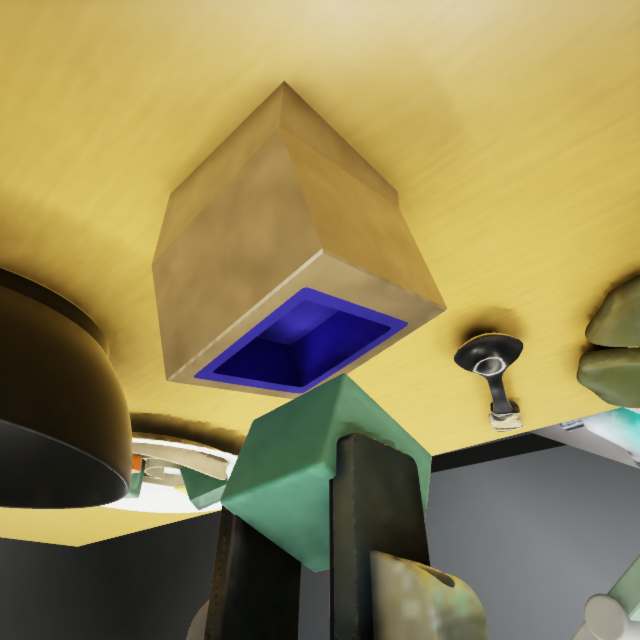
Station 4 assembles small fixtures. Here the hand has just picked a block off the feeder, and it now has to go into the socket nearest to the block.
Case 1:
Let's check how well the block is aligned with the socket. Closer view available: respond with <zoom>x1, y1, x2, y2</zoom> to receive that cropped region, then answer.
<zoom>160, 210, 550, 600</zoom>
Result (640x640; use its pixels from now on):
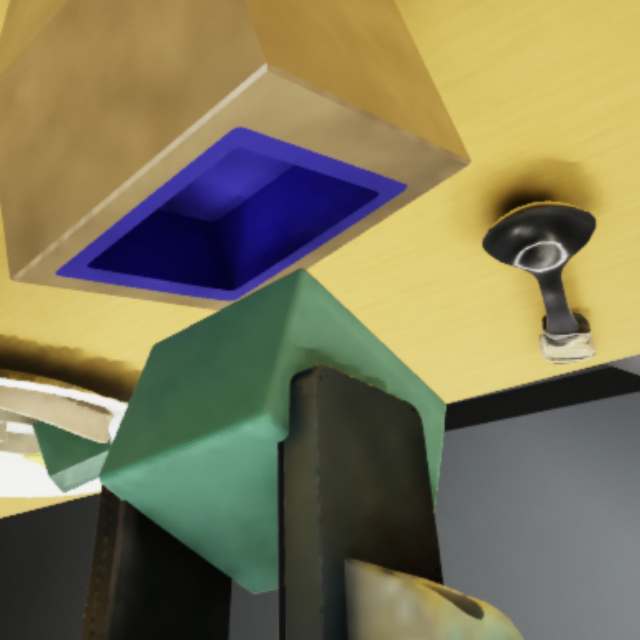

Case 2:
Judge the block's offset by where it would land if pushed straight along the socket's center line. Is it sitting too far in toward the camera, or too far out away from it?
Too far out away from it

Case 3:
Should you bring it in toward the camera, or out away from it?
In toward the camera

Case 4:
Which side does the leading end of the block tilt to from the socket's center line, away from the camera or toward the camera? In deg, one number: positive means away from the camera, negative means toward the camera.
+26

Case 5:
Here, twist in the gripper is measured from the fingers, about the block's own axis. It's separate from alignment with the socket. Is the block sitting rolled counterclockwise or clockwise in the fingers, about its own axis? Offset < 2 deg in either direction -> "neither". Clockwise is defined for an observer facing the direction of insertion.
neither

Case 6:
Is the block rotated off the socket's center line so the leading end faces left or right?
right

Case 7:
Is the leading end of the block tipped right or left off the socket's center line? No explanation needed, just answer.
right

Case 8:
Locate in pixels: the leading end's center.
[294, 368]

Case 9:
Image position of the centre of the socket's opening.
[237, 229]

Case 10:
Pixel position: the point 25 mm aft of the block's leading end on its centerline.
[257, 510]

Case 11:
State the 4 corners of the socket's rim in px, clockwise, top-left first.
[84, 266], [240, 142], [382, 193], [234, 292]

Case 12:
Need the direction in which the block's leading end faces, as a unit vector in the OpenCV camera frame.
[0.24, -0.60, 0.76]

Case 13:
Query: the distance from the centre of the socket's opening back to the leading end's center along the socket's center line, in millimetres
23.6 mm

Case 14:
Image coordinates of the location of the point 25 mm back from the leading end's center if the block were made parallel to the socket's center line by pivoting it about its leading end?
[343, 529]

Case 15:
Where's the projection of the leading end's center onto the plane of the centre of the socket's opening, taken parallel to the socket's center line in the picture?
[256, 241]
